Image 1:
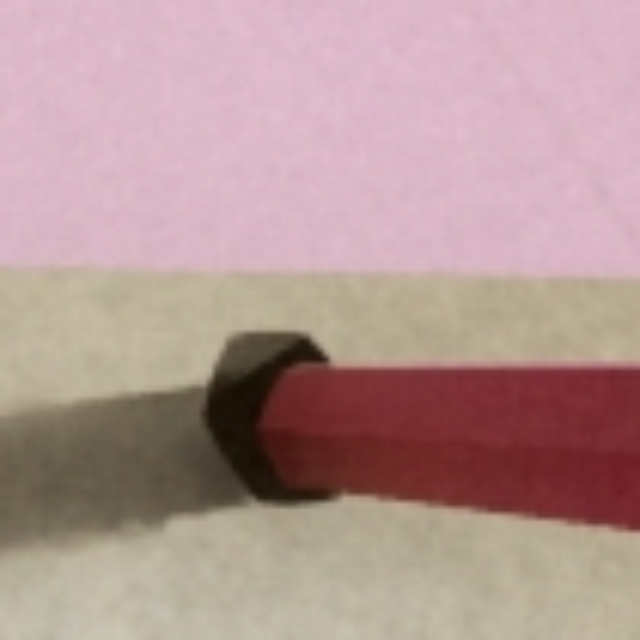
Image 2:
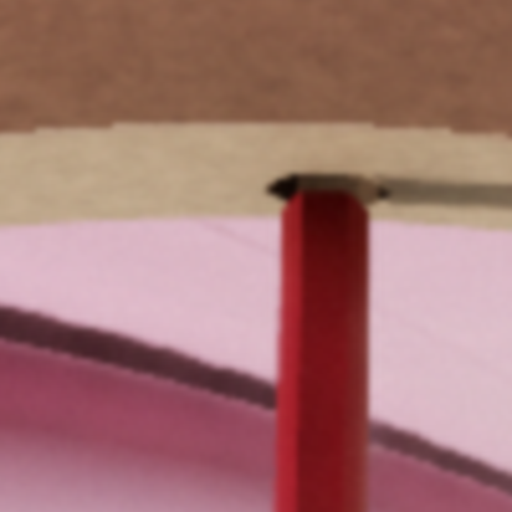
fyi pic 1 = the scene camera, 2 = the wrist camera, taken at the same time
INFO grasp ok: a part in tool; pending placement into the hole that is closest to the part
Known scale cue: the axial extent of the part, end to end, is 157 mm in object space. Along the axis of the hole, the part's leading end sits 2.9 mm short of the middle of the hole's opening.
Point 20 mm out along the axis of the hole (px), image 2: (322, 360)
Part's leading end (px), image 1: (313, 425)
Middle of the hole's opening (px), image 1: (284, 415)
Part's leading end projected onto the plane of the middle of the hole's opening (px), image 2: (326, 186)
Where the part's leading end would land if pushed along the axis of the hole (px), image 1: (290, 438)
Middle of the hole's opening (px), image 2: (327, 191)
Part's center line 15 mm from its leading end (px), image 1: (457, 434)
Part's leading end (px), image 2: (325, 210)
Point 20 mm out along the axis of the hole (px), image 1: (461, 313)
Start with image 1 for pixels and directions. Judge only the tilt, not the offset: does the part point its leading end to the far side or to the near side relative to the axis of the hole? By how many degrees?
Far side, 7°
